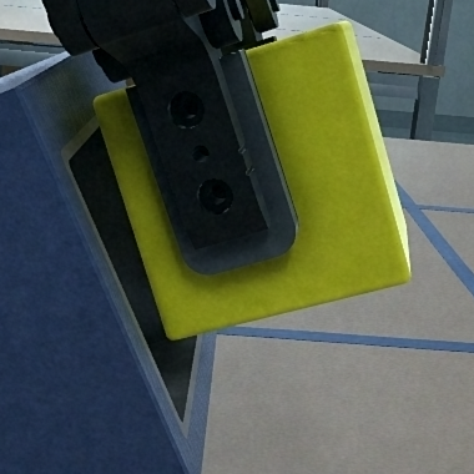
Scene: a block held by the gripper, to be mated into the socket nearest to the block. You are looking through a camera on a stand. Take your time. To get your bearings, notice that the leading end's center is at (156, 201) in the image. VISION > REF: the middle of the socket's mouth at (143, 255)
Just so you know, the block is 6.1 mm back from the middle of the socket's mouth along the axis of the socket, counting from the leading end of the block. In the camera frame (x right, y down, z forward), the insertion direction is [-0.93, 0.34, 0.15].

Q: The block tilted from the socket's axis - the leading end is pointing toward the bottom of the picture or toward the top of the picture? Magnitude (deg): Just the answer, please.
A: Up, 5°
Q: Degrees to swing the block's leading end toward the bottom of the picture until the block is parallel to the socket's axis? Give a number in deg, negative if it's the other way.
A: +5
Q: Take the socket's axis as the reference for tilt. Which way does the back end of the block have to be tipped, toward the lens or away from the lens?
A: Away from the lens
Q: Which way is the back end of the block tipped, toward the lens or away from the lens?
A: Toward the lens
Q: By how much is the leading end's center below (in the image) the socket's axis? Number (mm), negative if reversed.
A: -10.0
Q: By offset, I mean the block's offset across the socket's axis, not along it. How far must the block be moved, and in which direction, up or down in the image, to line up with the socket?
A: 10.0 mm down
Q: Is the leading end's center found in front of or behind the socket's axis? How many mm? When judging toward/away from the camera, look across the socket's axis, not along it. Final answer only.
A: Behind, 4.0 mm
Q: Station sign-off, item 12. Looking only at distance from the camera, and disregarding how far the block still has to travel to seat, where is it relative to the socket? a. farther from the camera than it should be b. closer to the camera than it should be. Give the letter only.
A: a
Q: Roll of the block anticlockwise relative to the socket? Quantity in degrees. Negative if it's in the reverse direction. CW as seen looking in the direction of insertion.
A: -6
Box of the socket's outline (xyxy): [67, 113, 199, 425]
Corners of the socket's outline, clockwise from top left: (110, 113), (199, 324), (182, 425), (67, 161)
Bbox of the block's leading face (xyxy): [88, 81, 208, 343]
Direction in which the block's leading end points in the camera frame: [-0.94, 0.25, 0.22]
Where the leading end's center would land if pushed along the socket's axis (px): (130, 210)
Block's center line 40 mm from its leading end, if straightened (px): (331, 135)
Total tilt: 7°
